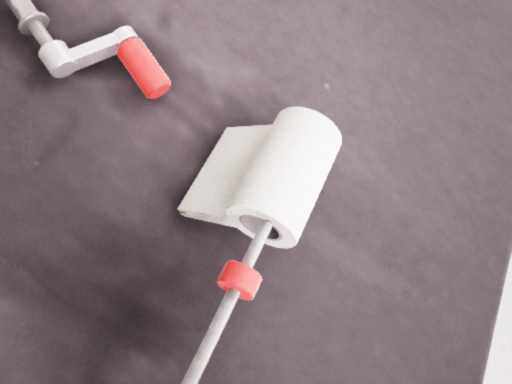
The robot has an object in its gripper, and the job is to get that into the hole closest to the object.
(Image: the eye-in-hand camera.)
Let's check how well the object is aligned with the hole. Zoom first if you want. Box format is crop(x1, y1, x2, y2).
crop(180, 150, 390, 360)
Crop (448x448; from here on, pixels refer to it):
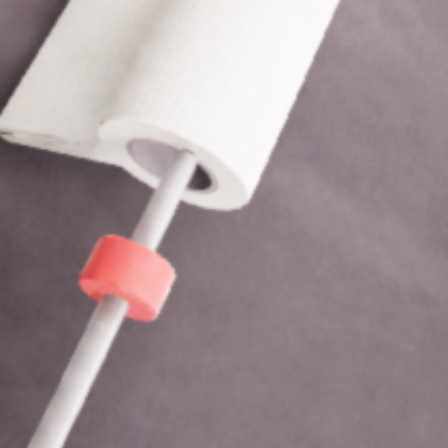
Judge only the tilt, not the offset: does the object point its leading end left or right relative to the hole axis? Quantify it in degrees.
0°
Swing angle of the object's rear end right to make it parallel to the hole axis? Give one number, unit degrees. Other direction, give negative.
0
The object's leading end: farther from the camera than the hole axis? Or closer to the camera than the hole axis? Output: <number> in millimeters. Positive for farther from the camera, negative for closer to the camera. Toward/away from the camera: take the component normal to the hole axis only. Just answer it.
-10.5
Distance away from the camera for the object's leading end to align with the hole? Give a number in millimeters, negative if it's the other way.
+10.5
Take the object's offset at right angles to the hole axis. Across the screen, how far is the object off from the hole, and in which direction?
1.5 mm to the right
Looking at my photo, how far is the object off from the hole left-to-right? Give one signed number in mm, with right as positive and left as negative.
+1.5 mm
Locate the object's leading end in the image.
(188, 152)
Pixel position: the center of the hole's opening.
(171, 166)
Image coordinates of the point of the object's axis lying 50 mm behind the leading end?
(55, 425)
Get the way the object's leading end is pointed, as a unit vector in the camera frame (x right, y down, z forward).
[0.41, -0.79, 0.46]
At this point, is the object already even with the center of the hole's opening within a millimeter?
Yes
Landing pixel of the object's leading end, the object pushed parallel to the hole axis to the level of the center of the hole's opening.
(188, 151)
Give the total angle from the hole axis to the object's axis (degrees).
3°
